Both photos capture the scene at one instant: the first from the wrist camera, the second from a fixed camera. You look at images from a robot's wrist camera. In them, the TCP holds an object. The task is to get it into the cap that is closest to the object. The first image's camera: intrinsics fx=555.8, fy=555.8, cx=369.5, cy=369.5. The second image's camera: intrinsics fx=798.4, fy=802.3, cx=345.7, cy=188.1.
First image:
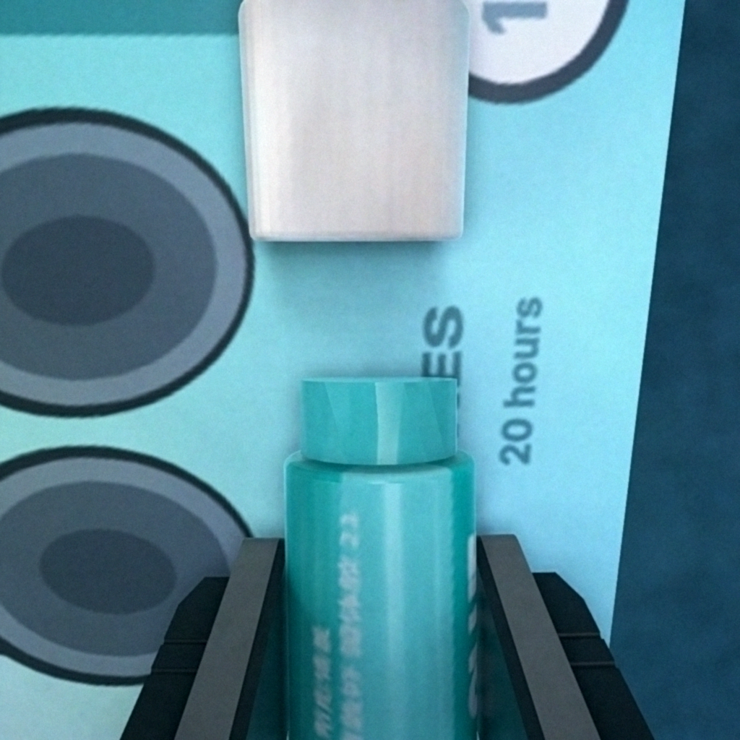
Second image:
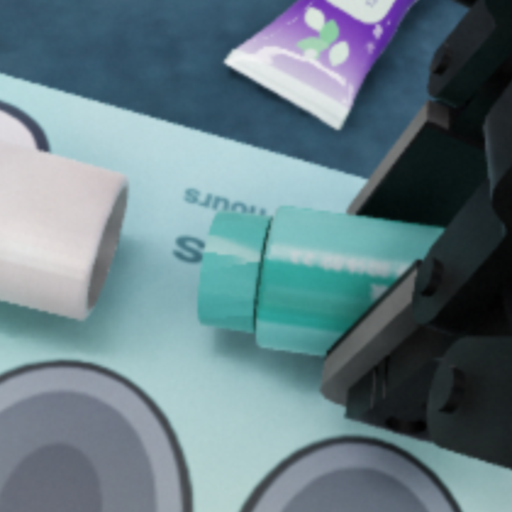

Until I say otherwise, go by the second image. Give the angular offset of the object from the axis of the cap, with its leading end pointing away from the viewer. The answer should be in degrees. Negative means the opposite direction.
10
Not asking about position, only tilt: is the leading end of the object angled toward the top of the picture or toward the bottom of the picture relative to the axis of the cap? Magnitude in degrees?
7 deg down
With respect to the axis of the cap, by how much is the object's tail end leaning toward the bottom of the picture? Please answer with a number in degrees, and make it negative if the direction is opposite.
-7
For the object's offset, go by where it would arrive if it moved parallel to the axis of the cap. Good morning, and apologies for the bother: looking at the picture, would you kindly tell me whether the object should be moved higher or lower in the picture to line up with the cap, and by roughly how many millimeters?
Lower, by 1 mm
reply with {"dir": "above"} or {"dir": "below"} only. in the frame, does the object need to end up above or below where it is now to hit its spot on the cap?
{"dir": "below"}
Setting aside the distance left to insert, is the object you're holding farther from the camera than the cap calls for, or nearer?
Farther
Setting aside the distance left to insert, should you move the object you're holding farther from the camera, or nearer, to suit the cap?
Nearer
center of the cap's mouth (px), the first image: (356, 240)
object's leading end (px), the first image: (378, 378)
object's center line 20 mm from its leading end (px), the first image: (379, 526)
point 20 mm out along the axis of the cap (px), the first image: (357, 396)
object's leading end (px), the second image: (211, 267)
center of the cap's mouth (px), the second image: (108, 247)
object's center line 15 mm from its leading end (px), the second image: (294, 278)
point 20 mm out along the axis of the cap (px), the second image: (220, 277)
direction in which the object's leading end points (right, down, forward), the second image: [-0.99, -0.14, 0.02]
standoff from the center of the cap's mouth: 18 mm
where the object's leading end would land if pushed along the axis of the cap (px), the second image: (112, 240)
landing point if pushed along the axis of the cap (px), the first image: (378, 240)
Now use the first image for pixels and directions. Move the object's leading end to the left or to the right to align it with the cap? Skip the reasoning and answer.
left
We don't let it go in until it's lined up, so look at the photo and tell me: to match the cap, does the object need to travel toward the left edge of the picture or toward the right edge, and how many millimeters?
Toward the left edge, 3 mm
